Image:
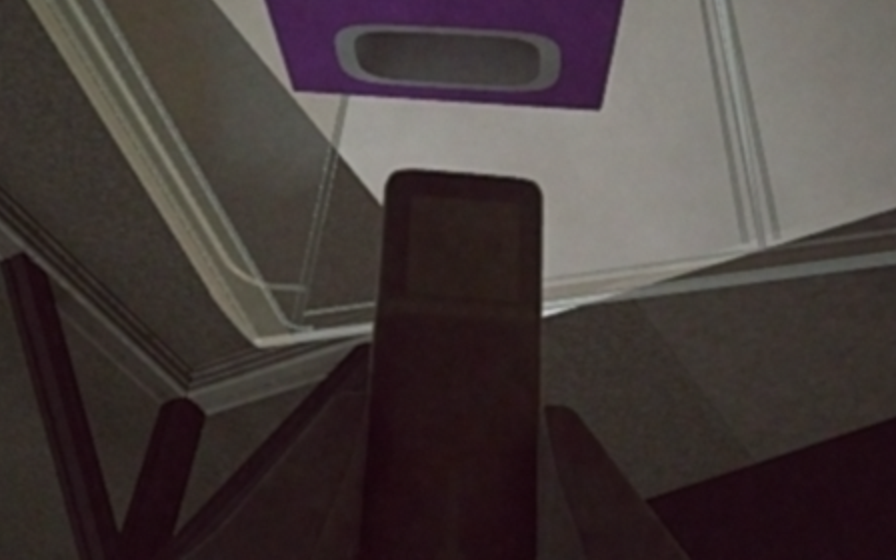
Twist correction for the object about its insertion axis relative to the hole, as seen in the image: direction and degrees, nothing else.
counterclockwise 7.4°
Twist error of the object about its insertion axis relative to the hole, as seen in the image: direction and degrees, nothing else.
clockwise 7.4°
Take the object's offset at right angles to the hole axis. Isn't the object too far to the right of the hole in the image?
Yes
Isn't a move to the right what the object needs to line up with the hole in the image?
No
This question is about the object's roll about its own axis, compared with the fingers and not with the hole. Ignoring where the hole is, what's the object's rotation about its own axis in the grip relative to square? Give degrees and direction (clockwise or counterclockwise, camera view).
5.1° clockwise
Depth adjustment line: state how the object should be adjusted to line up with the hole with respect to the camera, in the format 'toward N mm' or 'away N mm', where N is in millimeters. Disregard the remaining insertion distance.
toward 15 mm
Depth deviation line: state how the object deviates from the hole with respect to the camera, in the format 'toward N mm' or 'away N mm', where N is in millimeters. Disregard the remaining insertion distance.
away 15 mm
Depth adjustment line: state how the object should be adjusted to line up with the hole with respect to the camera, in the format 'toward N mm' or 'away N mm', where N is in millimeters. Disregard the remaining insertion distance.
toward 15 mm
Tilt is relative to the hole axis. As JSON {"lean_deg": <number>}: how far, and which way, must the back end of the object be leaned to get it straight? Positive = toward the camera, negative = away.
{"lean_deg": -3.9}
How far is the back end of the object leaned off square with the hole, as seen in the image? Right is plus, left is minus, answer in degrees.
2.4°
